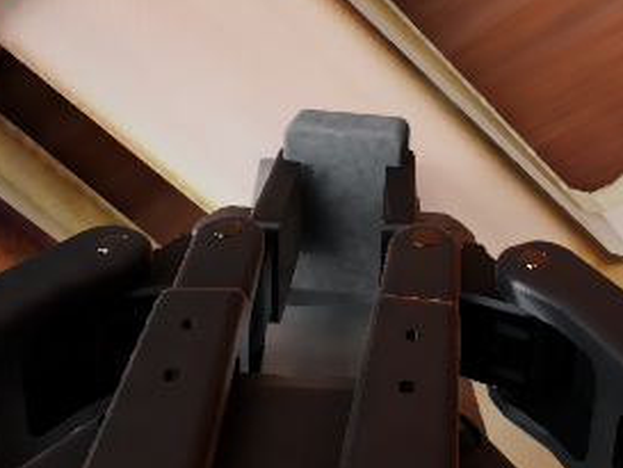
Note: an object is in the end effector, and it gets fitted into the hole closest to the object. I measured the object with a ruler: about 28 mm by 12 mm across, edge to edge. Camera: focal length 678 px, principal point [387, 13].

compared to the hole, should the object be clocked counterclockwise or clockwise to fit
counterclockwise
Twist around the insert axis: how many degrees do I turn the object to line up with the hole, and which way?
13.4°, counterclockwise
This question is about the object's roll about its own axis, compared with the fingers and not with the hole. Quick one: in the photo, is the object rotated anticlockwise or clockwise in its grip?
It's rotated clockwise in its grip.
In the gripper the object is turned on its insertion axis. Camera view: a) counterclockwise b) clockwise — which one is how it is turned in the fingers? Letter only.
b
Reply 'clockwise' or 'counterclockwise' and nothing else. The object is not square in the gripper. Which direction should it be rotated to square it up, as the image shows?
counterclockwise
